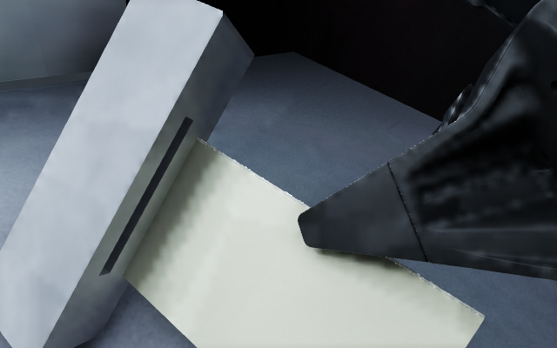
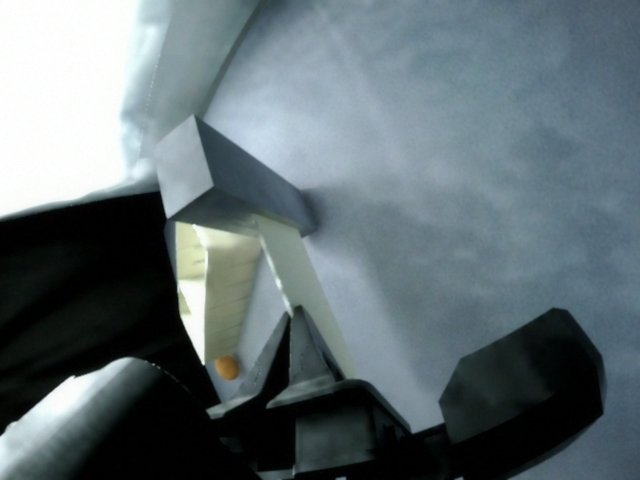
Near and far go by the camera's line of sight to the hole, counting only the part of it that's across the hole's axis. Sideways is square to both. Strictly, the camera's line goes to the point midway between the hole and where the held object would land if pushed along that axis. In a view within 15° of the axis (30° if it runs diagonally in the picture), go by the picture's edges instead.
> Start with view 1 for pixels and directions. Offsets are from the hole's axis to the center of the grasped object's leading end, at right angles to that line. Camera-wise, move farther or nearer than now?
Nearer

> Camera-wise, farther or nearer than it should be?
Farther

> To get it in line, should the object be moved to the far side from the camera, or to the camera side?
To the camera side, 11.2 mm.
